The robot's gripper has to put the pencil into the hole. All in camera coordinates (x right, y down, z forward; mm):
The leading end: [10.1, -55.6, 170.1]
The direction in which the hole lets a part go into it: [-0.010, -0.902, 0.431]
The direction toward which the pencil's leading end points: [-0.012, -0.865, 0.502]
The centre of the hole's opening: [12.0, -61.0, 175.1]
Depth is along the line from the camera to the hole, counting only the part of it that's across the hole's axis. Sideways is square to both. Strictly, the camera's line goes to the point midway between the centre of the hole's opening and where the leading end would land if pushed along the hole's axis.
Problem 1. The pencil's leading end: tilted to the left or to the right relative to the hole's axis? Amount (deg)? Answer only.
1° left

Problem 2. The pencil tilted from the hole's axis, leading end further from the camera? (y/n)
yes

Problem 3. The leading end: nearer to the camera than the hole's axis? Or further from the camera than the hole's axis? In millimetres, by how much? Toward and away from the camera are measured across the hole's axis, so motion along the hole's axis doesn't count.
2.4 mm nearer

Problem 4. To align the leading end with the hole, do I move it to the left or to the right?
right
